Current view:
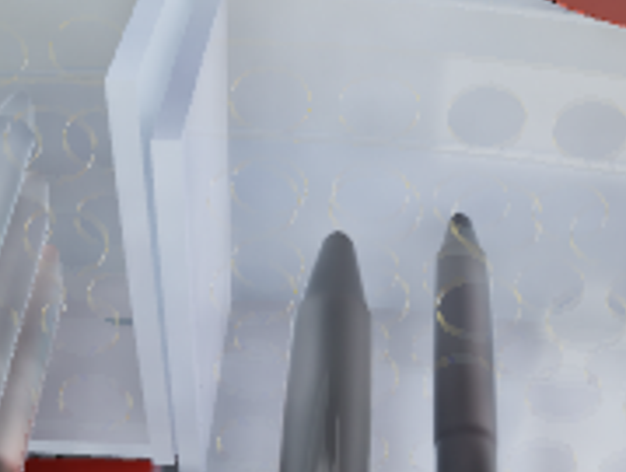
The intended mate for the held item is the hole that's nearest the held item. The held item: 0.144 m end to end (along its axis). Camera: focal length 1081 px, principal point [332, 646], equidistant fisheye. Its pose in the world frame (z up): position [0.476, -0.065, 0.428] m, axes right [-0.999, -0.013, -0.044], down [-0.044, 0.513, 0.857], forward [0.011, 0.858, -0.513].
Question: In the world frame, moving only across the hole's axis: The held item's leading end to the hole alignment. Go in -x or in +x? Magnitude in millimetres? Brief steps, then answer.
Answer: Move right ≈ 4.9 mm, along [-1.00, 0.01, 0.00]
Move away from the camera ≈ 3.1 mm, along [0.01, 1.00, 0.00]
x: 4.9 × -1.0 + 3.1 × 0.01 = -4.9 mm
=> -x, 4.9 mm
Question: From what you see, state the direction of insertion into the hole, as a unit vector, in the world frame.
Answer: [0.00, 0.00, -1.00]
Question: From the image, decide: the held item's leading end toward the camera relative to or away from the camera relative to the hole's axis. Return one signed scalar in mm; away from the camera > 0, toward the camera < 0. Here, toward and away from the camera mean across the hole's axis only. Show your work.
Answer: Leading end at [338, 236], hole at [375, 211]
Gap along the axis ≈ 10.4 mm
Pushed straight in, it lands at [341, 192]
Its miss has a component of 17.7 px toward the camera
Scale that way ≈ 5.7 px/mm
Offset = 17.7 / 5.7 = 3.1 mm
=> -3.1
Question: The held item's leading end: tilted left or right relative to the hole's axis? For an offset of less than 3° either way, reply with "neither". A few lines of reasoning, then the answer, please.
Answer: Leading end at [338, 236]
30 mm back along its center line: [325, 434]
If it were straight, that would be at [327, 397]
The difference has a component of 1.0 px left
At about 8.67 px/mm, that's 1.0 / 8.67 = 0.1 mm
Its back end leans asin(0.1 / 30) = 0° that way
=> neither
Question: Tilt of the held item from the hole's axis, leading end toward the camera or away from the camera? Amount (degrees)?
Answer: toward, 14°
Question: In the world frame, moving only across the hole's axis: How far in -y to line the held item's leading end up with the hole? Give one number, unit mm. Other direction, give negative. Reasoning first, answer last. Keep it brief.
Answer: Move right ≈ 4.9 mm, along [-1.00, 0.01, 0.00]
Move away from the camera ≈ 3.1 mm, along [0.01, 1.00, 0.00]
y: 4.9 × 0.01 + 3.1 × 1.0 = 3.1 mm
=> -3.1
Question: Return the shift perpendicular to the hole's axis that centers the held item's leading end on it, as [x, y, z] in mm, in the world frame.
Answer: [-4.8, 3.1, 0.0]
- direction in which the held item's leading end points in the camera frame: [0.05, -0.96, 0.29]
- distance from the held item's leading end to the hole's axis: 5.8 mm
